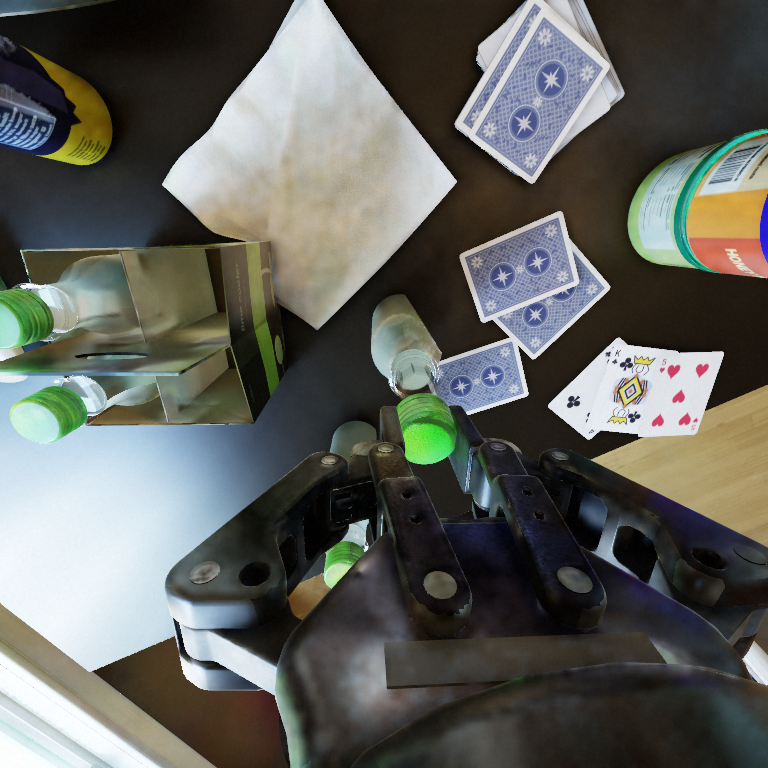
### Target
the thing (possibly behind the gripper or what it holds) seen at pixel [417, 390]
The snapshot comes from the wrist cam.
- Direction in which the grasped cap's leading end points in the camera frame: [-0.06, -0.51, 0.86]
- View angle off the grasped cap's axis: 36.8 degrees
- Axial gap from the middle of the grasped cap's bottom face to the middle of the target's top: 26.0 mm
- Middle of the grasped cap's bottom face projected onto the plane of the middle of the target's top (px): x=415, y=393
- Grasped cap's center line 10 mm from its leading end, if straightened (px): x=424, y=427
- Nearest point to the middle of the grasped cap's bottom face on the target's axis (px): x=423, y=412
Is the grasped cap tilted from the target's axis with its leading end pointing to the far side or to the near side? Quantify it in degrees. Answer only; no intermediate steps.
Near side, 9.3 degrees
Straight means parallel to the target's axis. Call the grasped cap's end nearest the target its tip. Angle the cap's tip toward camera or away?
away
